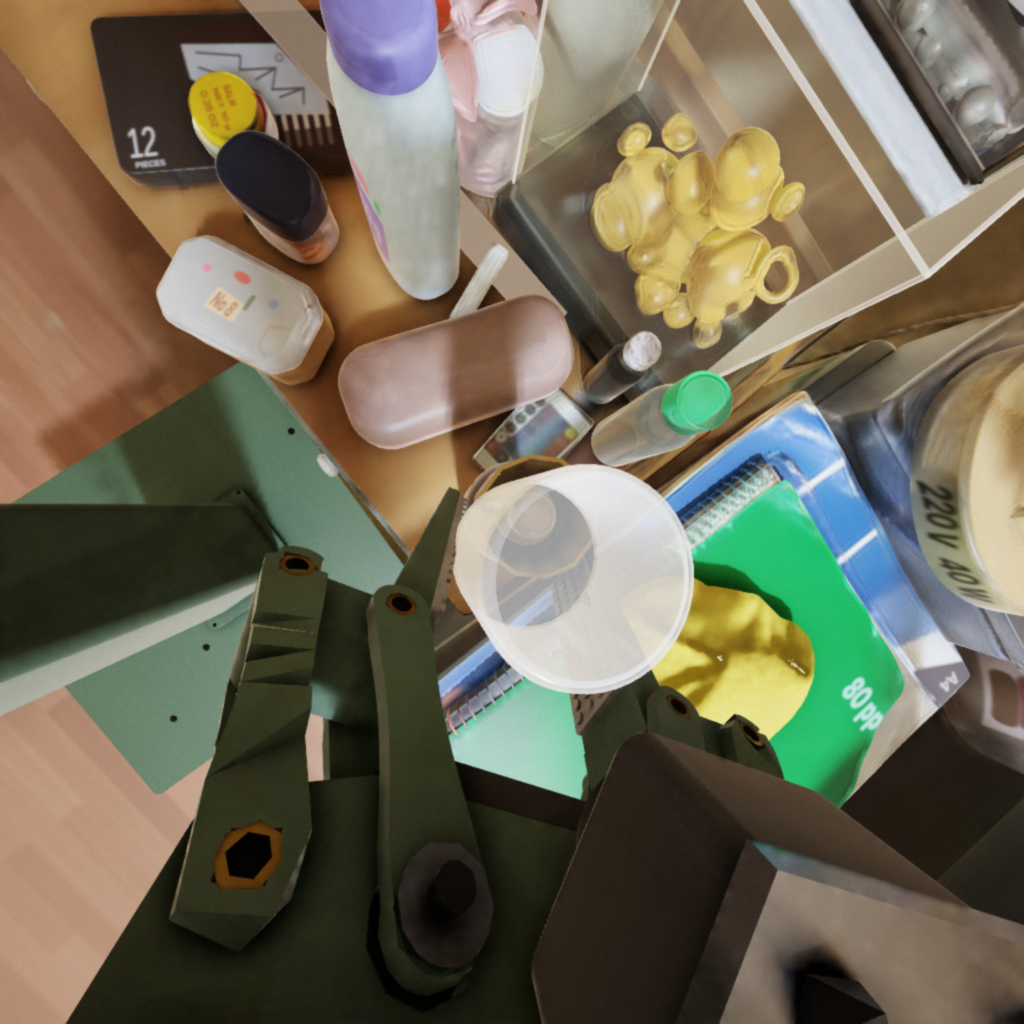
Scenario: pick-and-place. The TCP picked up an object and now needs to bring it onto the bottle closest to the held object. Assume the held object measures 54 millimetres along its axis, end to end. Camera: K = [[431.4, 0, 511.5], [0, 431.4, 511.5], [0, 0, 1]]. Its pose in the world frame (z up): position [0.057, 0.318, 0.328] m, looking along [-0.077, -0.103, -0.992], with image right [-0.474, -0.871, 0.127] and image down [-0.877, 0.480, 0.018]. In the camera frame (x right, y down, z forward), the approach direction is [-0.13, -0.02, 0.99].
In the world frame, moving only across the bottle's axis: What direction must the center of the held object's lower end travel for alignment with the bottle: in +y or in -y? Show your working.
Move right ≈ 4.6 mm, along [-0.48, -0.88, 0.00]
Move down in the image ≈ -11.9 mm, along [-0.88, 0.48, 0.00]
y: 4.6 × -0.88 + -11.9 × 0.48 = -9.8 mm
So: -y
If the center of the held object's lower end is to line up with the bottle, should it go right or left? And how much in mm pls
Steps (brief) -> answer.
Leading end at [526, 554], bottle at [538, 516]
Gap along the axis ≈ 4.5 mm
Pushed straight on, it lands at [524, 553]
Its miss has a component of 13.8 px left
Scale that way ≈ 3.02 px/mm
Offset = 13.8 / 3.02 = 4.6 mm
So: Right, 4.6 mm
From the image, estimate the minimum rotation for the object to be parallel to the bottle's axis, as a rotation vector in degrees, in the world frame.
[-5, 1, 0]
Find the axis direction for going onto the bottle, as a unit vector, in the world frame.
[0.00, 0.00, -1.00]
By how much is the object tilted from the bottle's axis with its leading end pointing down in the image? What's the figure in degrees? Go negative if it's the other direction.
1
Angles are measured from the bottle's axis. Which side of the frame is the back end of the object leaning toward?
Right
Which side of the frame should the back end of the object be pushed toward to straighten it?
Left
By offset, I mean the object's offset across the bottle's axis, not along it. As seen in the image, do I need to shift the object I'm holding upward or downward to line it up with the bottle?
upward
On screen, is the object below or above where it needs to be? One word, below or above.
below
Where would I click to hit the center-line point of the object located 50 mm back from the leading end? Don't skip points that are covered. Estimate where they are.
[587, 577]
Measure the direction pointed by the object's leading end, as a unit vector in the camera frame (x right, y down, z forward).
[-0.21, 0.00, 0.98]
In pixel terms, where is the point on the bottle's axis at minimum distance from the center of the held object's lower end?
[541, 517]
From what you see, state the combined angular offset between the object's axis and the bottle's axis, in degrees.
5°
